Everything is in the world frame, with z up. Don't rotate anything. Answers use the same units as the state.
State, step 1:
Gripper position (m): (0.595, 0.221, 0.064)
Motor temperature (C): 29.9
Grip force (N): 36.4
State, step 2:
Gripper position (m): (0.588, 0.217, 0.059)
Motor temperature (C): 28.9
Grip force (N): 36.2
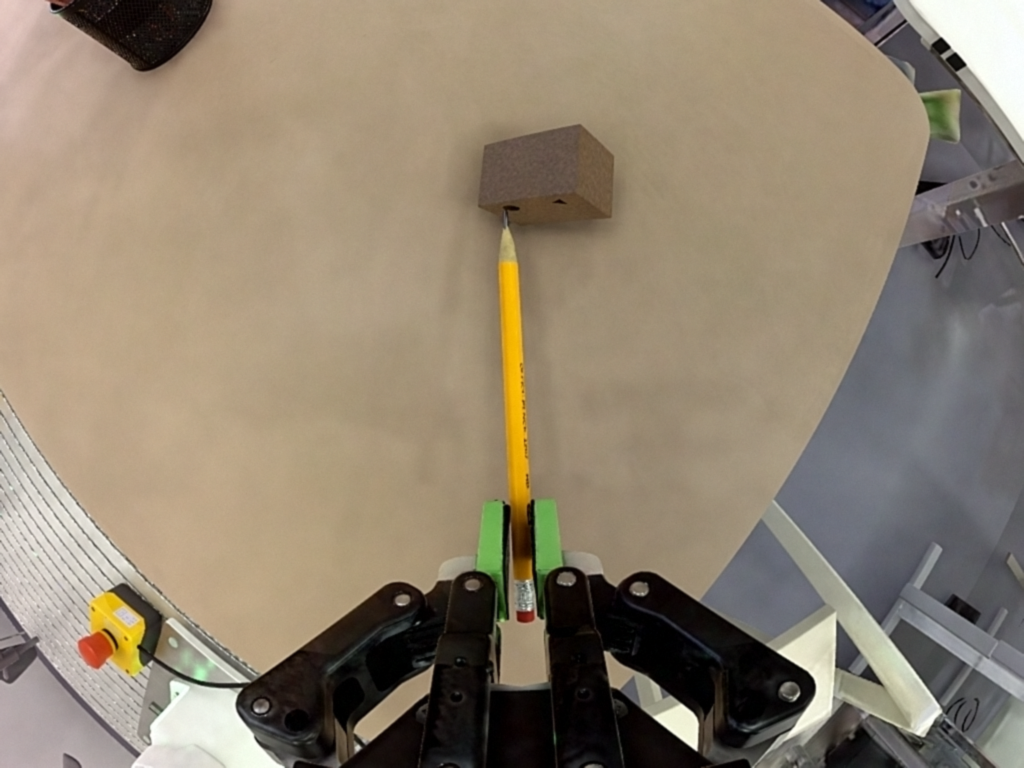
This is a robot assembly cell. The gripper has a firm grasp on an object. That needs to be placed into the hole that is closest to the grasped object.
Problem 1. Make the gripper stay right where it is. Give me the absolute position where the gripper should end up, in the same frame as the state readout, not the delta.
(0.588, 0.217, 0.059)
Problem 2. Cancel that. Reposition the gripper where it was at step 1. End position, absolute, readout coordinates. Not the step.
(0.595, 0.221, 0.064)
